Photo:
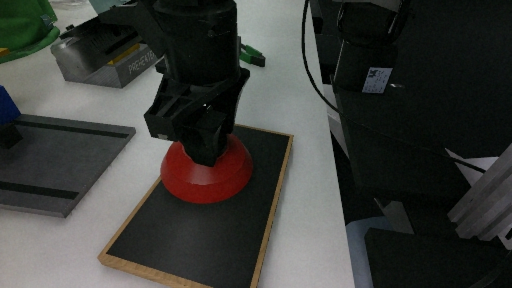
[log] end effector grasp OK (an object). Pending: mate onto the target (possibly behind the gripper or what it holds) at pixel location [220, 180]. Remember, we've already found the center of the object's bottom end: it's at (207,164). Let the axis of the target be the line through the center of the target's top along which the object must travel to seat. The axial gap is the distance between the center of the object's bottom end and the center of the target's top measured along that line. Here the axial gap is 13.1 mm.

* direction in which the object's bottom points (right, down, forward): [-0.07, 0.71, 0.70]
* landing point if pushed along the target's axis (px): (208,172)
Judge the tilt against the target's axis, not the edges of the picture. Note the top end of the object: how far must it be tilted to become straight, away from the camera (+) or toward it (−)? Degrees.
5°
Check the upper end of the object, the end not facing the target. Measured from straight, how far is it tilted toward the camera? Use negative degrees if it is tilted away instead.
5°
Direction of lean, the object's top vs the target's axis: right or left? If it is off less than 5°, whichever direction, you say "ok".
ok
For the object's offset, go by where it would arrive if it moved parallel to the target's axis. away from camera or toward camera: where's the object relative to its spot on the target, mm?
away from camera, 15 mm
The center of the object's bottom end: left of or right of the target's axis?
left
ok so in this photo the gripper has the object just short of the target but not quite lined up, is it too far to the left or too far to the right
too far to the left
